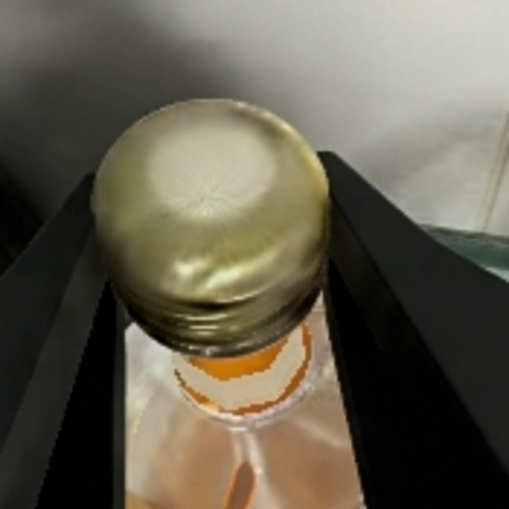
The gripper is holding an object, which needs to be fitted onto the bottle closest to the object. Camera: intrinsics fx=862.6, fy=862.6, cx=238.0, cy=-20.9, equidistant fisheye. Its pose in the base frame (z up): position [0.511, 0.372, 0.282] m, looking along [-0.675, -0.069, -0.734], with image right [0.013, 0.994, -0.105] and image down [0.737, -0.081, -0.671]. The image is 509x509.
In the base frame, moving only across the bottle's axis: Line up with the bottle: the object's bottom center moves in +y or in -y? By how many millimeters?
-y, 1.9 mm
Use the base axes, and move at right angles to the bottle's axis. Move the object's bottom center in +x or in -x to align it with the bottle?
-x
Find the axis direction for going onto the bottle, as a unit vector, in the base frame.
[0.00, 0.00, -1.00]
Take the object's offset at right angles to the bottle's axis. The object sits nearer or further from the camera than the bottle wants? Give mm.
Nearer, 2.6 mm.
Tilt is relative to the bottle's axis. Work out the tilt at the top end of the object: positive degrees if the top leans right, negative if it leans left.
+4°
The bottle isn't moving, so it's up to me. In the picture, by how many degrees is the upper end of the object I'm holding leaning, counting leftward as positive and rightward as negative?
-4°
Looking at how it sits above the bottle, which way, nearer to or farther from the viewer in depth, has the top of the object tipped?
Toward the viewer
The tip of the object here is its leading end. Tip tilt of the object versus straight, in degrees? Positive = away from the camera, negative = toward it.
+4°
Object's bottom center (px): (218,256)
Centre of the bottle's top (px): (232,322)
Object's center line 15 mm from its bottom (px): (214,211)
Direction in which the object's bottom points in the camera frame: [0.01, 0.64, 0.77]
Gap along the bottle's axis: 32.4 mm
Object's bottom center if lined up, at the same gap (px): (204,242)
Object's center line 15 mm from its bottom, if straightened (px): (202,205)
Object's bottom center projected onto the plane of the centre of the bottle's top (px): (243,334)
